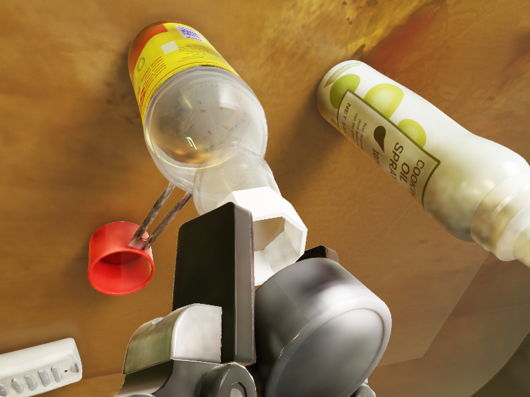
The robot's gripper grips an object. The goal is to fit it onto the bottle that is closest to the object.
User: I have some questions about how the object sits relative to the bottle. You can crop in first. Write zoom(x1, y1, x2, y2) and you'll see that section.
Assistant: zoom(170, 117, 450, 397)
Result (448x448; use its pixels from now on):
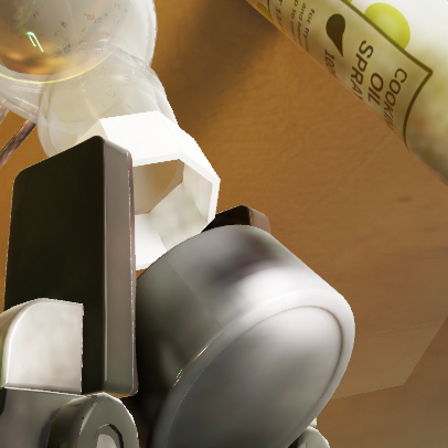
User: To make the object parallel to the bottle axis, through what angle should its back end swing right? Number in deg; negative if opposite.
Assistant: -12
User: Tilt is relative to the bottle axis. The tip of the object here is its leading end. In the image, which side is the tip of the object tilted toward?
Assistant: Left
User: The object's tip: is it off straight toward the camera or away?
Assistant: Away, by 2°.
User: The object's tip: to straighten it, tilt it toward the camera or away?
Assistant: Toward, by 2°.
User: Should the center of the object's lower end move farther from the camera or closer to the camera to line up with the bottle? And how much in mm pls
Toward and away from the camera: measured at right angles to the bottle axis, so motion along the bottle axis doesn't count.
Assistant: Farther, 0.2 mm
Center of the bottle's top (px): (147, 216)
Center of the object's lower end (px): (195, 317)
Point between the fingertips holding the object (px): (154, 194)
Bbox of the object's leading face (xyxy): [94, 222, 283, 404]
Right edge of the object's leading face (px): (281, 253)
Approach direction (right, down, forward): [-0.32, -0.56, 0.77]
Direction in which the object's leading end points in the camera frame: [-0.49, -0.43, 0.76]
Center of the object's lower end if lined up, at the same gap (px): (195, 317)
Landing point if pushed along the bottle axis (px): (147, 216)
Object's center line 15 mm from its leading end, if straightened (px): (234, 400)
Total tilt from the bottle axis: 12°
